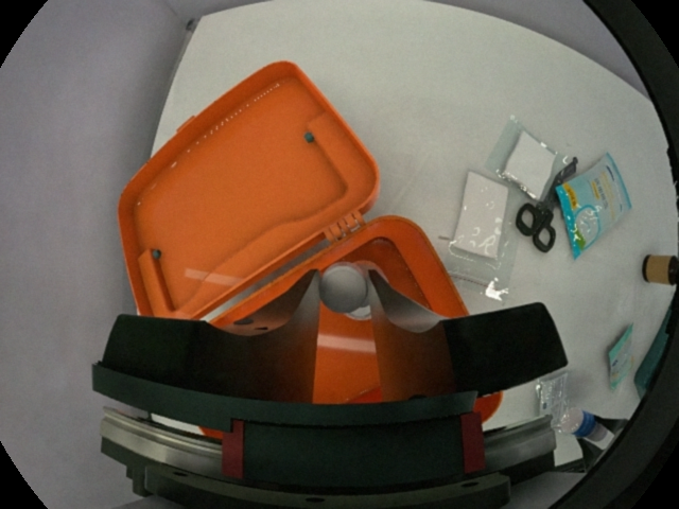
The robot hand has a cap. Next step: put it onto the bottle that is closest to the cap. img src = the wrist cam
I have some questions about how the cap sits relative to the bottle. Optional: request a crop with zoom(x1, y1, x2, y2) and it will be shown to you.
zoom(270, 200, 410, 340)
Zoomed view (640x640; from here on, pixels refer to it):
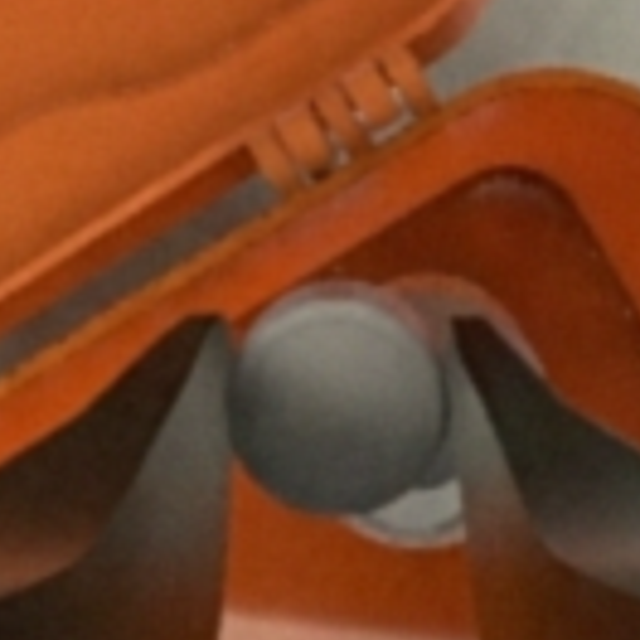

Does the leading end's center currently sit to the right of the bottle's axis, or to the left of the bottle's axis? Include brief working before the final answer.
Leading end at (340, 383), bottle at (413, 463)
Gap along the axis ≈ 6.8 mm
Pushed straight on, it lands at (344, 376)
Its miss has a component of 69.9 px to the left
Scale that way ≈ 7.06 px/mm
Offset = 69.9 / 7.06 = 9.9 mm
=> left

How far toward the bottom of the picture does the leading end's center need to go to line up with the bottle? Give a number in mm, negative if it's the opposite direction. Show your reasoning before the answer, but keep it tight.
Leading end at (340, 383), bottle at (413, 463)
Gap along the axis ≈ 6.8 mm
Pushed straight on, it lands at (344, 376)
Its miss has a component of 85.6 px toward the top of the picture
Scale that way ≈ 6.96 px/mm
Offset = 85.6 / 6.96 = 12.3 mm
=> 12.3

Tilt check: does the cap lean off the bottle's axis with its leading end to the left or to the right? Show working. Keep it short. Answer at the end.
Leading end at (340, 383)
20 mm back along its center line: (335, 411)
If it were straight, that would be at (324, 405)
The difference has a component of 10.4 px to the right
At about 8.33 px/mm, that's 10.4 / 8.33 = 1.2 mm
Its rear end leans asin(1.2 / 20) = 3° that way, so its leading end points to the left
=> left
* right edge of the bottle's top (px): (495, 463)
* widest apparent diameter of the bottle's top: 162 px
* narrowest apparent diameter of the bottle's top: 156 px
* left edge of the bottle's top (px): (332, 461)
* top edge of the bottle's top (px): (414, 382)
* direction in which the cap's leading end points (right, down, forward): [0.05, -0.06, 1.00]
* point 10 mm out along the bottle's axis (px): (411, 477)
